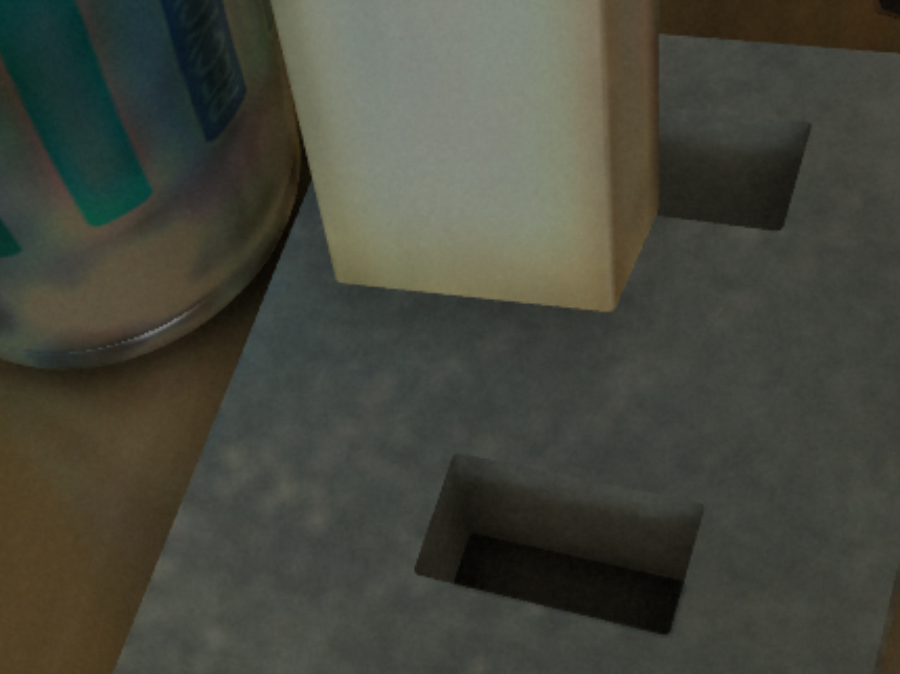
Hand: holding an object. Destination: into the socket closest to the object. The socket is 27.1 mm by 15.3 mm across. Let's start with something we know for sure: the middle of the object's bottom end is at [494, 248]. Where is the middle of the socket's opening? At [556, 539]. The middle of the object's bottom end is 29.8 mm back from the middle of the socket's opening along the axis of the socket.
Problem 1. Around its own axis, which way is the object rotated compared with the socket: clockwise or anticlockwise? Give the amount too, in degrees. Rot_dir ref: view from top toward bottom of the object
2° clockwise
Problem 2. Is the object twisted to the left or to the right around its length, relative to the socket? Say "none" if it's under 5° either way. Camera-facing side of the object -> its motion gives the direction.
none
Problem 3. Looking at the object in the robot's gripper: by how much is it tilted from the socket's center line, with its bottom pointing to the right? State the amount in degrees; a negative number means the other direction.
1
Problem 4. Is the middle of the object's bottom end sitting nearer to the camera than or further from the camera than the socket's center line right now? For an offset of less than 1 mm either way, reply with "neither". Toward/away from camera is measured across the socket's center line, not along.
further
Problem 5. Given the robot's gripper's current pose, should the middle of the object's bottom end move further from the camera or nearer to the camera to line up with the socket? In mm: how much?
16.4 mm nearer
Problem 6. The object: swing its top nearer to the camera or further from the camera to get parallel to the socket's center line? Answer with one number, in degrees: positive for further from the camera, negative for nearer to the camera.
-16
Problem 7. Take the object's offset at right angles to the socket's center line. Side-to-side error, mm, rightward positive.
-3.4 mm
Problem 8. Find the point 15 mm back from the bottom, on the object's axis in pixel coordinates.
[476, 104]
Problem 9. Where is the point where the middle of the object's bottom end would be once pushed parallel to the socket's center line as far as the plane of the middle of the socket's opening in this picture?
[512, 409]
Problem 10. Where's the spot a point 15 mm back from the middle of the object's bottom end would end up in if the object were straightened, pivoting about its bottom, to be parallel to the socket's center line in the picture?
[481, 137]
